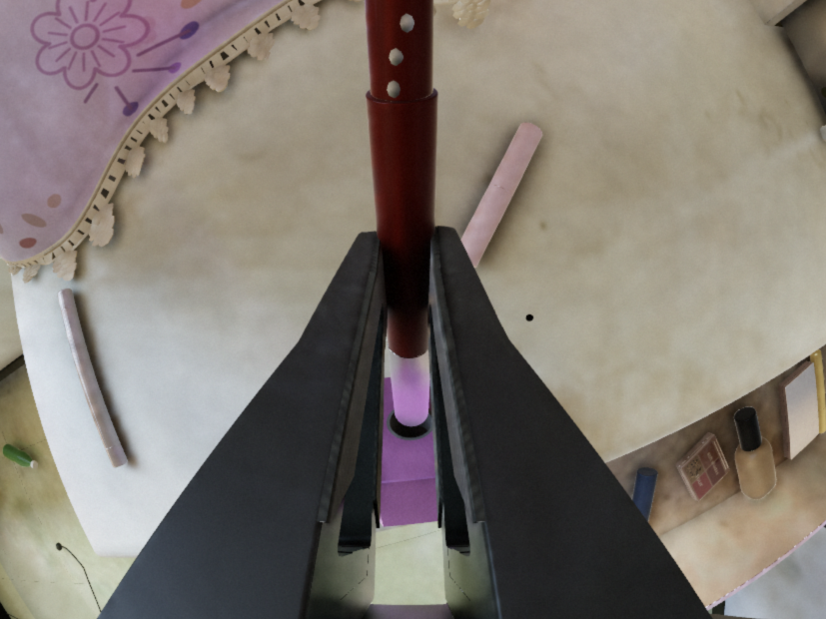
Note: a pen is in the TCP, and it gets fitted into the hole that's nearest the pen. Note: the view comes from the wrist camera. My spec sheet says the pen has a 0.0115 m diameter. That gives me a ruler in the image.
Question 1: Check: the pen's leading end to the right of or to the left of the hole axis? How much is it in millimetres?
0 mm
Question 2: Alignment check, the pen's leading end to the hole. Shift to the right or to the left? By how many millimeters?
0 mm
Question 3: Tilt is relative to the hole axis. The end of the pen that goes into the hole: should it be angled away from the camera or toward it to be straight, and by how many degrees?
Toward the camera, 15°
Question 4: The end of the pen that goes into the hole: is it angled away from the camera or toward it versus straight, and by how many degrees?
Away from the camera, 15°
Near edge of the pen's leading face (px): [412, 427]
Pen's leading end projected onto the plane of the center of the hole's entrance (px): [412, 421]
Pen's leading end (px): [411, 412]
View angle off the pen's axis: 27 degrees
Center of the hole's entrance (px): [410, 421]
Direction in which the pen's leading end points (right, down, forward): [0.02, 0.64, 0.77]
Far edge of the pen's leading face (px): [410, 397]
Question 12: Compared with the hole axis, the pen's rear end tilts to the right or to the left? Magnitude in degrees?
0 degrees
